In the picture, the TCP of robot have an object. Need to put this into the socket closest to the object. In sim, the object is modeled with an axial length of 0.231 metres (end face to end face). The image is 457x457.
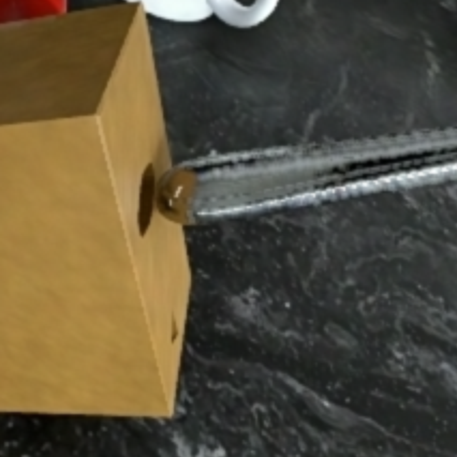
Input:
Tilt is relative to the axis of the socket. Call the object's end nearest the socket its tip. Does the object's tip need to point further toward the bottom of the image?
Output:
No

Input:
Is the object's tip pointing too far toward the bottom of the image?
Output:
Yes

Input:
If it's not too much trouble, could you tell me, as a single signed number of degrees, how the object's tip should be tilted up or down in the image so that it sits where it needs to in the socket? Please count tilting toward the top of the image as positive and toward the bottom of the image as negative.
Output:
+5°

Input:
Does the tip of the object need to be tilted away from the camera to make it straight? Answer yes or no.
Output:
yes

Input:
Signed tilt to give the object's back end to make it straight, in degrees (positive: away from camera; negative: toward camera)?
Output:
-5°

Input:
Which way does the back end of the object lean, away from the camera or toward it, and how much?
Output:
Away from the camera, 5 degrees.
